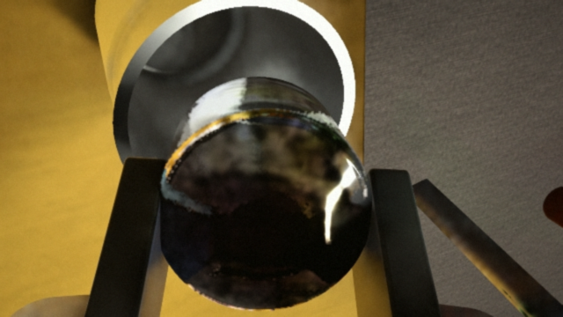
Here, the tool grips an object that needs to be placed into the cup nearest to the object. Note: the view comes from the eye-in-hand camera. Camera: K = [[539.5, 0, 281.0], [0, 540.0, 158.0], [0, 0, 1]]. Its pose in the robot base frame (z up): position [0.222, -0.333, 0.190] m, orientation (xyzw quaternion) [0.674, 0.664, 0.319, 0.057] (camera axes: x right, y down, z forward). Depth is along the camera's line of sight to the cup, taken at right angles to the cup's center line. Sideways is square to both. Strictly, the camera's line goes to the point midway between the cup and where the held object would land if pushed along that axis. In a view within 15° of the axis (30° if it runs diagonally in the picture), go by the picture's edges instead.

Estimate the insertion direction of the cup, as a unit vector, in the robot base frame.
[0.00, 0.00, -1.00]
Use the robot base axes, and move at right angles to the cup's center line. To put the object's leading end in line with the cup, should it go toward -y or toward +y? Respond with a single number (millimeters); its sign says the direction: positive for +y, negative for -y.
-0.2
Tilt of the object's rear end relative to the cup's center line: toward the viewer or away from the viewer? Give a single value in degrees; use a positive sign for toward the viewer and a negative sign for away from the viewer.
18
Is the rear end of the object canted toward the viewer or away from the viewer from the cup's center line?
toward
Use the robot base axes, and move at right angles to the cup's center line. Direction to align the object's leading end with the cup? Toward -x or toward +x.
-x
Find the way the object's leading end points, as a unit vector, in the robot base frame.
[0.18, 0.28, -0.94]
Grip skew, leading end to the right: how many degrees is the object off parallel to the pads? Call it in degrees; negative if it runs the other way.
-2
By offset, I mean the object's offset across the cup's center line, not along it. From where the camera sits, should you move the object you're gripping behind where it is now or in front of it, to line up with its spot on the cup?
In front
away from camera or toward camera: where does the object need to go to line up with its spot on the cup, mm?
toward camera, 4.4 mm
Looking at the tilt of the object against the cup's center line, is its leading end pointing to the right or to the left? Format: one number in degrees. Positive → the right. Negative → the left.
8
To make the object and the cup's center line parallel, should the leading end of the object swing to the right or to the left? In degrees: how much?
left, 8°
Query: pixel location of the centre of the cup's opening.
(242,116)
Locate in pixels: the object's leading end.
(257,160)
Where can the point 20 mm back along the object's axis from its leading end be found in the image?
(263,198)
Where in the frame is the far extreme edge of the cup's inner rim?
(287,187)
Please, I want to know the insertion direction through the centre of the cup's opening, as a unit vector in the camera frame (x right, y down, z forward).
[-0.35, -0.50, 0.79]
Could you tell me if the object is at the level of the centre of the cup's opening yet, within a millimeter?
no
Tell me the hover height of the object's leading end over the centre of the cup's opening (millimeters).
11.8 mm
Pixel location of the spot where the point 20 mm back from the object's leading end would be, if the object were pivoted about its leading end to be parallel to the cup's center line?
(291,213)
